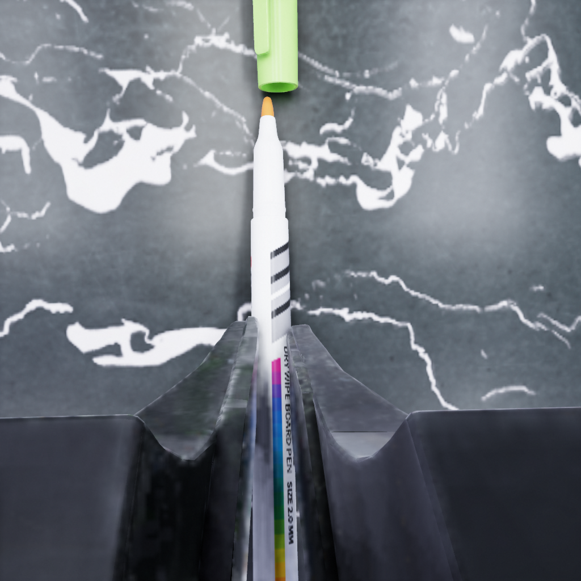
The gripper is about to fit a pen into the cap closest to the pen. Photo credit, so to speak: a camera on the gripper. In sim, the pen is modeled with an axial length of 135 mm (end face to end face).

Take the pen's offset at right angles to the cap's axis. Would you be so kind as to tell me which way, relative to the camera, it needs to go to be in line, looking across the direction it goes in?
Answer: Toward the camera
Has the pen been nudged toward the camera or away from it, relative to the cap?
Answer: Away from it
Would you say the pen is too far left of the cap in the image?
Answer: Yes
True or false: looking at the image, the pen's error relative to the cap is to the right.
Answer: False
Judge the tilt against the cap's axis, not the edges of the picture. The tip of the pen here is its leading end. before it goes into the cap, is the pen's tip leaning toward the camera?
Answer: no
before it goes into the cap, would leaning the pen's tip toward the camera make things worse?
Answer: no
